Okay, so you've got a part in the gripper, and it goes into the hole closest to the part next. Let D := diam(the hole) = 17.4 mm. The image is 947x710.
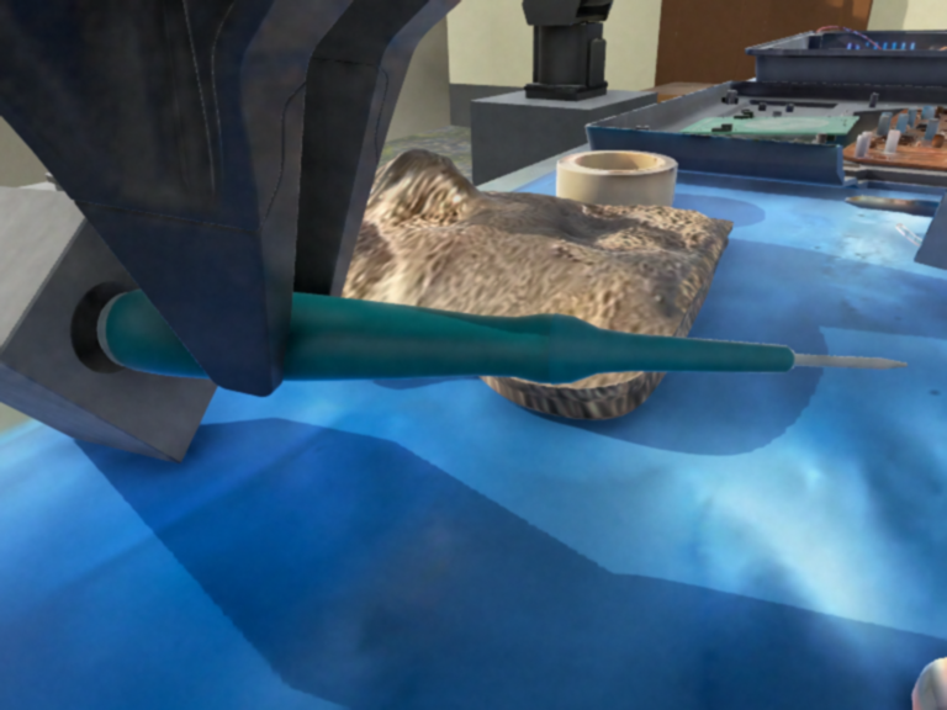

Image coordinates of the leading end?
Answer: (118, 329)
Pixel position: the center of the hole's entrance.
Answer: (112, 327)
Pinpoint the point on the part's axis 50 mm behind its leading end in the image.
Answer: (369, 340)
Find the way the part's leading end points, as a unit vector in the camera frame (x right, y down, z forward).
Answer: [-0.97, -0.05, 0.25]
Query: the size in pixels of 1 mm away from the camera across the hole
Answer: 4.5
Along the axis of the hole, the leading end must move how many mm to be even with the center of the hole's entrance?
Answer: 1.8 mm
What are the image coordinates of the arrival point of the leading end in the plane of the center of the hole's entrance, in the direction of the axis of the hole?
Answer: (111, 327)
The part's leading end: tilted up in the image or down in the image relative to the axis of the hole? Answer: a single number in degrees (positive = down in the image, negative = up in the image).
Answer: 5.7
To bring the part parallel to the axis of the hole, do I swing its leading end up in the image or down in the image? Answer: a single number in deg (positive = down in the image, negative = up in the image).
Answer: -5.7
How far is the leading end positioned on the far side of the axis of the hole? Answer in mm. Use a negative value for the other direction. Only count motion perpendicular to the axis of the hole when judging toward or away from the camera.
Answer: -0.2
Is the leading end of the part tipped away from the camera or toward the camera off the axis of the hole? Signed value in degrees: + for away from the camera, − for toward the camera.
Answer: -4.5
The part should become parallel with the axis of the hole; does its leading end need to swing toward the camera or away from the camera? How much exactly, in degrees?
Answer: Away, 4.5 degrees
